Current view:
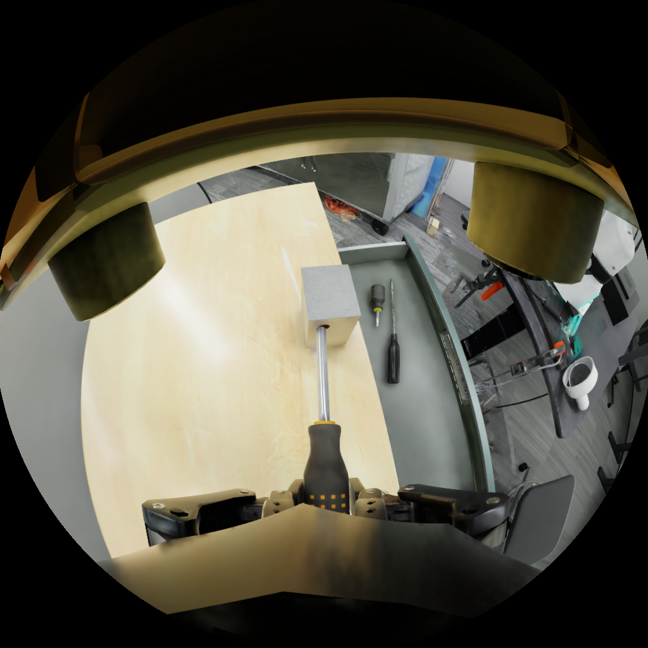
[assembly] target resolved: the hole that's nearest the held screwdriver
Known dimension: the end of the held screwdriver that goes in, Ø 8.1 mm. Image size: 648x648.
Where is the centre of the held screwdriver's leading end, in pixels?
(320, 328)
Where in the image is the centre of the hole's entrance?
(323, 327)
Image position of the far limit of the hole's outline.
(324, 329)
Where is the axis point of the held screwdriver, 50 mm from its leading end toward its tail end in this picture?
(322, 388)
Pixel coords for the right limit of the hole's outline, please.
(329, 326)
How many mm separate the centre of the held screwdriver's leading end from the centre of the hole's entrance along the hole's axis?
2.4 mm
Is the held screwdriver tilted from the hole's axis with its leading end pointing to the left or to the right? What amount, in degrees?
Right, 6°
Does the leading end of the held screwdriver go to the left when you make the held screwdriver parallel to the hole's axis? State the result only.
Yes
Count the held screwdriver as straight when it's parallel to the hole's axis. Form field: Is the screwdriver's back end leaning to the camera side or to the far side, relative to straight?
The back end leans 10° to the camera side.
